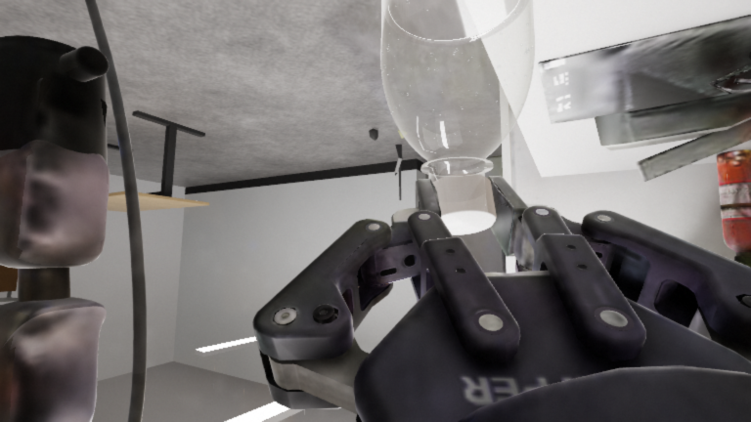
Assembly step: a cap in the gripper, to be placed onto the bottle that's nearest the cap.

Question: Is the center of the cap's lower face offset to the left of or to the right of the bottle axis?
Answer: Right
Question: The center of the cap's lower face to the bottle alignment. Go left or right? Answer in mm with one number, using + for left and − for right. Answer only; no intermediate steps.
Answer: 0.9
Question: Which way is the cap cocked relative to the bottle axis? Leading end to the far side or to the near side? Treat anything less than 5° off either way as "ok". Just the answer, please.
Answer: Far side
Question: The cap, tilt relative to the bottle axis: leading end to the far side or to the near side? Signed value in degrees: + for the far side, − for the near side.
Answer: 16
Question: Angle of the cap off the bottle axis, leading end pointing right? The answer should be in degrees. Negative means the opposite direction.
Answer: -5
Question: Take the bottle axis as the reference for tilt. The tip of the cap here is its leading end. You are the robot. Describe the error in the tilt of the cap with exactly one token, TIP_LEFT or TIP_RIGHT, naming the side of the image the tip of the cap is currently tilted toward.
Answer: TIP_LEFT
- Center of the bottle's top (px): (456, 170)
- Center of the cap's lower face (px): (458, 189)
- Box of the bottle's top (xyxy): [420, 161, 493, 177]
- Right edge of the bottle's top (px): (493, 169)
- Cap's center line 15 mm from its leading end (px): (462, 218)
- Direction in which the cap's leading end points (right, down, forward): [-0.02, -0.91, 0.40]
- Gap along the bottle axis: 8.9 mm
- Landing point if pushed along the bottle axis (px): (458, 170)
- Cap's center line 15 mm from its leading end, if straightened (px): (459, 220)
